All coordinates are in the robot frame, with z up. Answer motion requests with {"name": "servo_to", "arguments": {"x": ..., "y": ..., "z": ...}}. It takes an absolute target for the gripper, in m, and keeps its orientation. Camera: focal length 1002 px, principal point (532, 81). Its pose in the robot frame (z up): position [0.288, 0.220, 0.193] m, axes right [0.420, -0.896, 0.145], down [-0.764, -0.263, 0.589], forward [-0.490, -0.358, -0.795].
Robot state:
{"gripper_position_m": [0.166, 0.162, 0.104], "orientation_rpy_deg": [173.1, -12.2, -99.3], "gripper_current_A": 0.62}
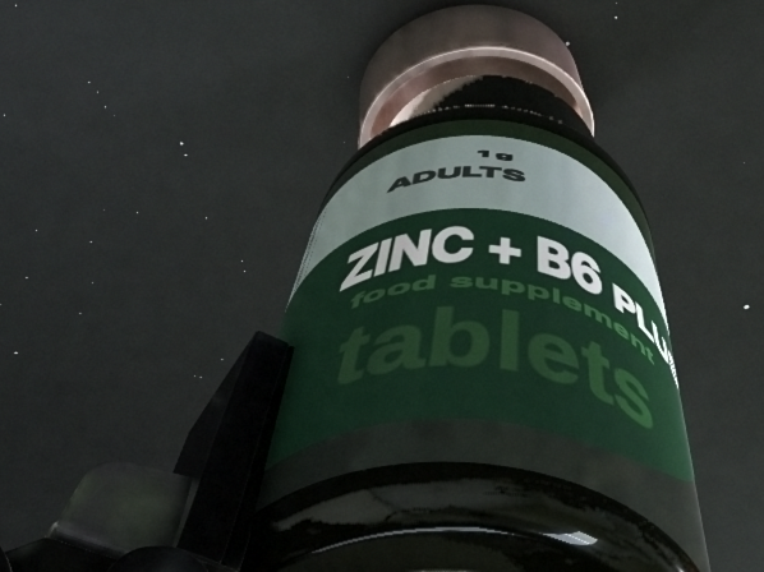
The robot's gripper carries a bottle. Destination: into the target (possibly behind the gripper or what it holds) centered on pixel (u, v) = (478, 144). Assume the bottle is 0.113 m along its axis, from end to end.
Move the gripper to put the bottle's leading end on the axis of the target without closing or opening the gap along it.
{"name": "servo_to", "arguments": {"x": 0.163, "y": 0.162, "z": 0.104}}
